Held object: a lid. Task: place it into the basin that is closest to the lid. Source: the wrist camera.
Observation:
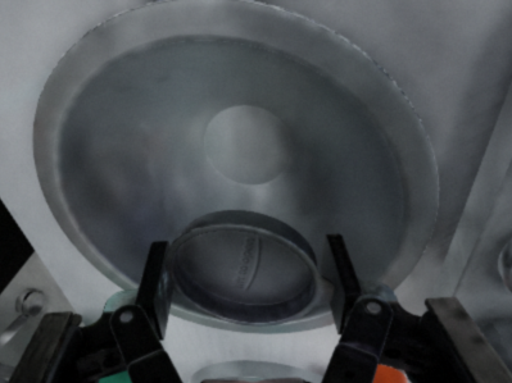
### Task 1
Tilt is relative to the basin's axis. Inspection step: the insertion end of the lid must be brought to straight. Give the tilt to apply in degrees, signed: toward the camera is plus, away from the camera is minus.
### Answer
-2.0°
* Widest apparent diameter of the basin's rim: 358 px
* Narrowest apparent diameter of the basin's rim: 273 px
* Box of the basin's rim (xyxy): [56, 39, 406, 324]
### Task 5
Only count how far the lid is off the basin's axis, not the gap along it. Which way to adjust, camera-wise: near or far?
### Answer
Near.
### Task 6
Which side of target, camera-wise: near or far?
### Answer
Far.
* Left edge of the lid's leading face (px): [177, 245]
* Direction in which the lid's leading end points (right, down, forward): [0.19, -0.72, 0.67]
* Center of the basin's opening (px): [221, 225]
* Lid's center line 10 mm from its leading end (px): [241, 281]
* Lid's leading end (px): [245, 263]
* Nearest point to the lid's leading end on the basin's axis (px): [216, 239]
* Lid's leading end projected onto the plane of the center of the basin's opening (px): [248, 248]
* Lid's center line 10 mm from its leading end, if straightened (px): [240, 281]
